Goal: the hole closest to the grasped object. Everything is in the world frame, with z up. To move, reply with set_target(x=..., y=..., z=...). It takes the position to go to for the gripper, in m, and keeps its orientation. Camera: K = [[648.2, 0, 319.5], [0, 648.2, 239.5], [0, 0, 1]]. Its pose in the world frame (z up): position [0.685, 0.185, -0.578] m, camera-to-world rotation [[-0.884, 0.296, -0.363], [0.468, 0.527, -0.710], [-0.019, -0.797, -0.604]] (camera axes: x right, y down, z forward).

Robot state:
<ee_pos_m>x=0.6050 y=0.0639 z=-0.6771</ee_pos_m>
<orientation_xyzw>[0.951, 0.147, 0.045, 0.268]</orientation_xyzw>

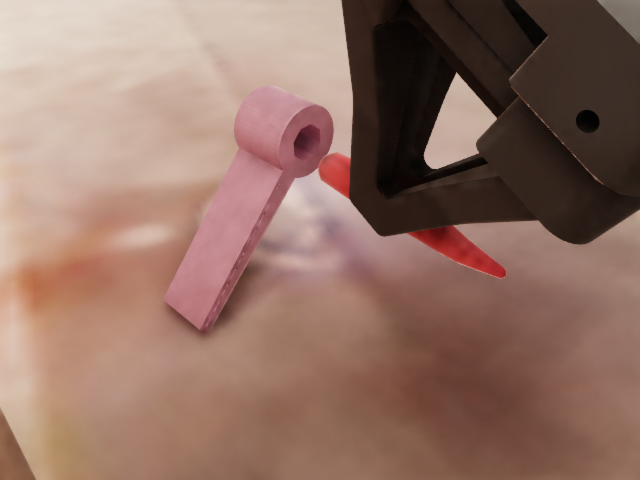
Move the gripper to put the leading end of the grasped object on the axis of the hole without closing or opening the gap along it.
set_target(x=0.6053, y=0.0640, z=-0.6731)

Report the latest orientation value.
[0.951, 0.147, 0.045, 0.268]

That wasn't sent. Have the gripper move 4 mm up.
set_target(x=0.6050, y=0.0639, z=-0.6731)
